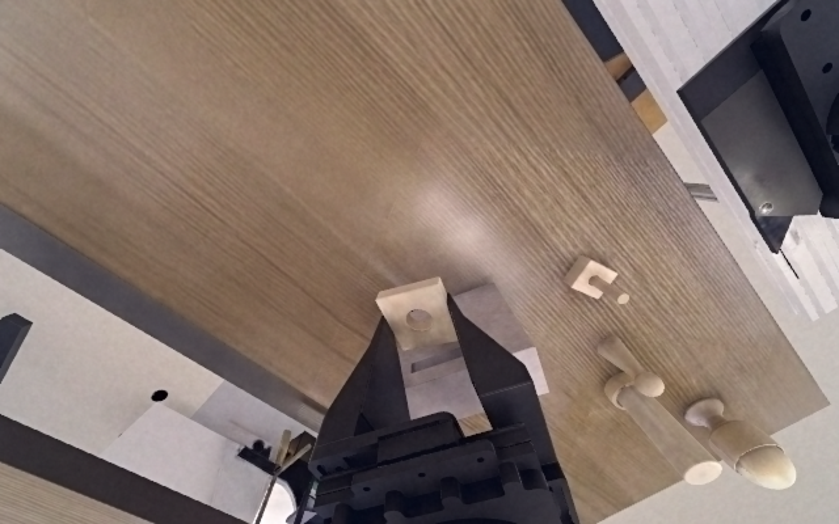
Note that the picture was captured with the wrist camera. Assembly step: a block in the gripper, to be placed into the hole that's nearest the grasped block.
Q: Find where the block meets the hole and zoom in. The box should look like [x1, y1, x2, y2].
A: [360, 270, 500, 410]
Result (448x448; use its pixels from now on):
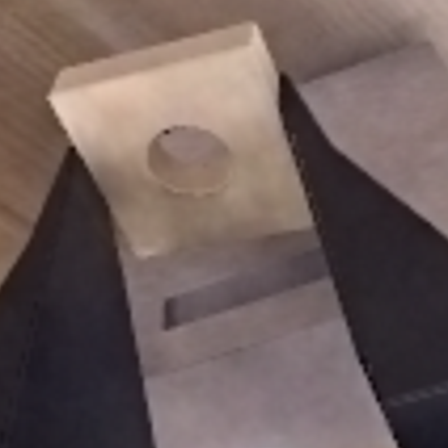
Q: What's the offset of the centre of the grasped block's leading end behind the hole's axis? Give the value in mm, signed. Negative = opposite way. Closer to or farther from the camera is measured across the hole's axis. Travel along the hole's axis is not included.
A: 2
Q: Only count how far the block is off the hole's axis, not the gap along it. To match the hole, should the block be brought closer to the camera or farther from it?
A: Closer
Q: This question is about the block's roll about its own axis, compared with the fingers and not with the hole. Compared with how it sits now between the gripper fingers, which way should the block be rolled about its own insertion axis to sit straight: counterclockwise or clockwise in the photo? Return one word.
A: counterclockwise
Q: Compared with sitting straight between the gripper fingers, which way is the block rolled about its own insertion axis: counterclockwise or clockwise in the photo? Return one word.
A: clockwise
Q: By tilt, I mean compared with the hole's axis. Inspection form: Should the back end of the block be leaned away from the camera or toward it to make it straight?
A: The back end should be leaned 4° away from the camera.
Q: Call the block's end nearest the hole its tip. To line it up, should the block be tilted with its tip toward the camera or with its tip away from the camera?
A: Tilt it 4° with its tip toward the camera.
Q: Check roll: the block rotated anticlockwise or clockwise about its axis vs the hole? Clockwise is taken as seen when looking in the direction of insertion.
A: clockwise
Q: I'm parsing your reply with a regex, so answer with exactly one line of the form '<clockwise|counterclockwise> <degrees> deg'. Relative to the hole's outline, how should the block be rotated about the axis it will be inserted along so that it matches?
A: counterclockwise 11 deg
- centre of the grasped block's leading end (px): (231, 228)
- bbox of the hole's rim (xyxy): [162, 238, 355, 332]
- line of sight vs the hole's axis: 51 deg
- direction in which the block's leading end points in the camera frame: [0.36, 0.84, 0.40]
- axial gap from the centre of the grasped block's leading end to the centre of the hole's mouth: 14 mm
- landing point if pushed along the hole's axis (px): (255, 277)
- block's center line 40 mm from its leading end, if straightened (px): (158, 74)
